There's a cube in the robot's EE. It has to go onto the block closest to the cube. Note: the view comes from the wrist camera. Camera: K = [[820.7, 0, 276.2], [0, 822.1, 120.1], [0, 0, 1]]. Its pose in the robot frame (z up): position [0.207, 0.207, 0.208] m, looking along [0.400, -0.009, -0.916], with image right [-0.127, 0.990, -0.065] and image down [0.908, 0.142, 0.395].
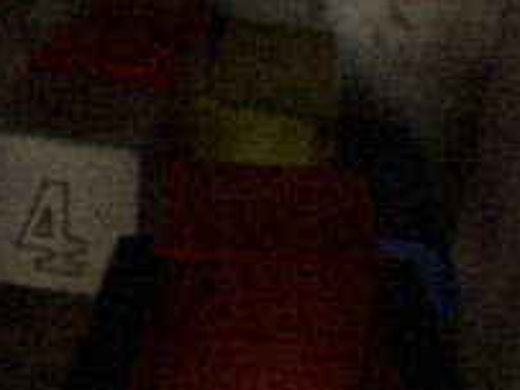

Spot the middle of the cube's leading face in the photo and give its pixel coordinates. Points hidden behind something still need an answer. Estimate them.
(264, 243)
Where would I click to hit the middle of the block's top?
(258, 173)
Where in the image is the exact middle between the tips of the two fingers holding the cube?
(262, 305)
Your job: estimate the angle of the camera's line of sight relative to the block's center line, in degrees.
27 degrees
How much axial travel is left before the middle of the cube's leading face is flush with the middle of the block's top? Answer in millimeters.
34.7 mm
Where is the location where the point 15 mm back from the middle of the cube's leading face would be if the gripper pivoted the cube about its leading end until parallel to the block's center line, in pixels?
(256, 300)
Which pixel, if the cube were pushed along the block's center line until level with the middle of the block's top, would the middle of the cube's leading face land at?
(278, 149)
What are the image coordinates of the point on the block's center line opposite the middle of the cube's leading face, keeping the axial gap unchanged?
(240, 272)
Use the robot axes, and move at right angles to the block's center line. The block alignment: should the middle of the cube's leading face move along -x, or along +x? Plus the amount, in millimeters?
+x, 5.8 mm
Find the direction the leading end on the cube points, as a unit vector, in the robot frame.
[0.02, -0.05, -1.00]
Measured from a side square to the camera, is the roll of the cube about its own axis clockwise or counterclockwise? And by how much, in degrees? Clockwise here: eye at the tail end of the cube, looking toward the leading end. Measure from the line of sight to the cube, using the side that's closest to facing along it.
Clockwise, 2 degrees
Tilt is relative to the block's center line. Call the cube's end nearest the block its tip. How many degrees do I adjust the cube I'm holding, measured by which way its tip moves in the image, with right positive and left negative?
3°
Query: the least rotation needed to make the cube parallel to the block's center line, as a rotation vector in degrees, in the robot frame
[3, 1, 0]
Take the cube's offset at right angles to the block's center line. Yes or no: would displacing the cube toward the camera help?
No
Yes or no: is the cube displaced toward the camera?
Yes
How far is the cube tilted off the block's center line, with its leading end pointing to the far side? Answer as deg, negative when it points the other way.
1
